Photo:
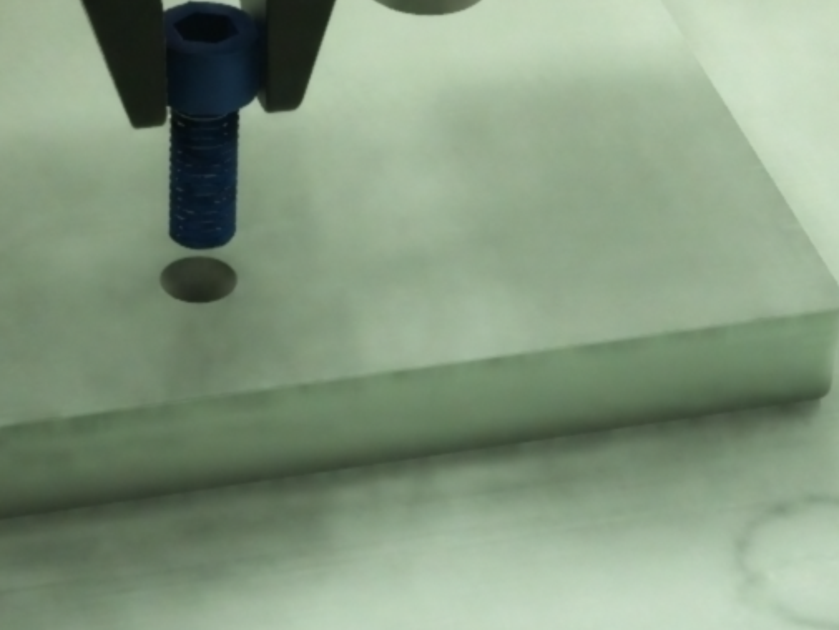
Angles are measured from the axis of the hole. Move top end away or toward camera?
toward

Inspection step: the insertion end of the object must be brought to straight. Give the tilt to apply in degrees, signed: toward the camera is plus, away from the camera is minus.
-2°

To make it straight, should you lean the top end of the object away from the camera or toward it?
toward

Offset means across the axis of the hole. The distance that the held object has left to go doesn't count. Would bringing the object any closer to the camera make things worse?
No

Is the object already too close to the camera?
No
